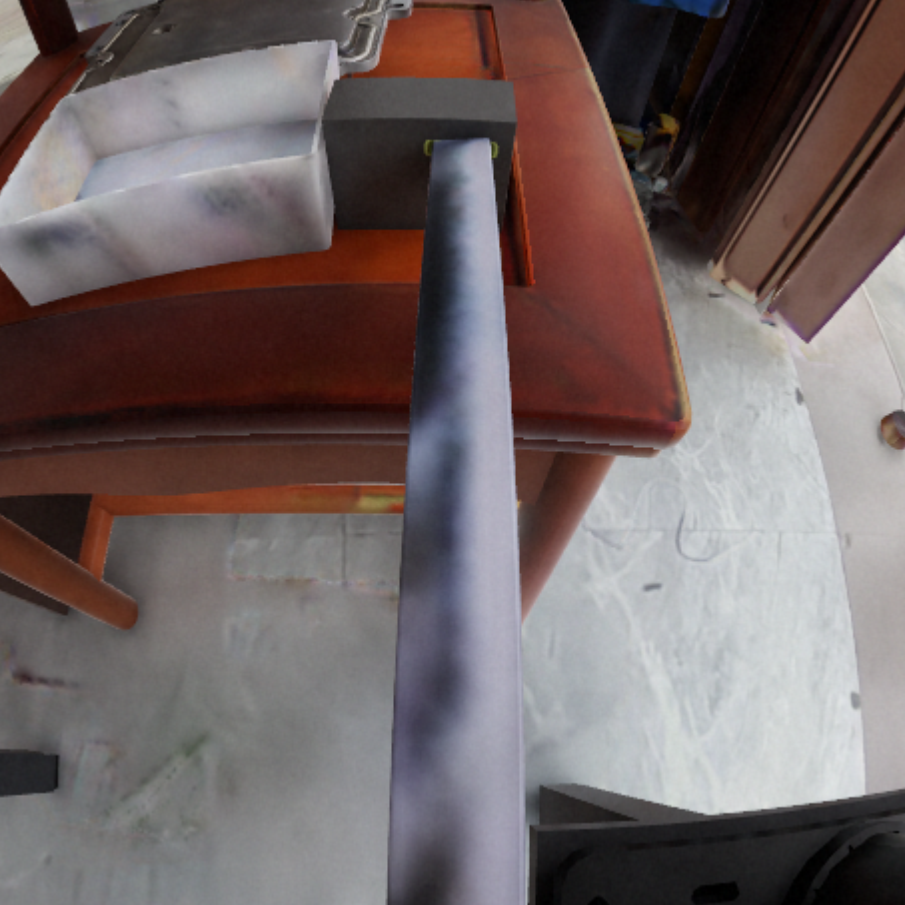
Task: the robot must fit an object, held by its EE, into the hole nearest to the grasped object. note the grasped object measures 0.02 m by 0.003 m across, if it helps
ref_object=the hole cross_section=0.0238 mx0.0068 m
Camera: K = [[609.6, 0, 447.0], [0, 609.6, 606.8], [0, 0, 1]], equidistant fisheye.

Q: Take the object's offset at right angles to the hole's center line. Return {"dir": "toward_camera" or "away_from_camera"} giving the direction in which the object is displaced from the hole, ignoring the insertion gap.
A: {"dir": "toward_camera"}
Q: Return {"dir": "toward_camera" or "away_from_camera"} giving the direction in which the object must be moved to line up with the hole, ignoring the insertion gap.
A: {"dir": "away_from_camera"}
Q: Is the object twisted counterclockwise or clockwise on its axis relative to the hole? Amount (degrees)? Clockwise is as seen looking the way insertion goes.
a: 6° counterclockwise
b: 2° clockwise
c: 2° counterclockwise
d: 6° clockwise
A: a
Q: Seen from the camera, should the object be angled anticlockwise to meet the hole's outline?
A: No
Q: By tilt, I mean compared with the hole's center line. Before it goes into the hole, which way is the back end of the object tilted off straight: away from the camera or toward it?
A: The back end is tilted 11° toward the camera.
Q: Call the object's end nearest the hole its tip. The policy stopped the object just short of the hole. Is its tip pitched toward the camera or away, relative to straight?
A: Its tip is pitched away from the camera.
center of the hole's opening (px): (461, 148)
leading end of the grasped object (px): (461, 142)
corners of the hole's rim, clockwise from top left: (427, 140), (495, 143), (493, 157), (427, 154)
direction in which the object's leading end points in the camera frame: [0.02, -0.92, 0.40]
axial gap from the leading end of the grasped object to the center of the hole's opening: 1.3 mm
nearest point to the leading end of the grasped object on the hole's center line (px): (461, 150)
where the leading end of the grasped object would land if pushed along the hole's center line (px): (461, 141)
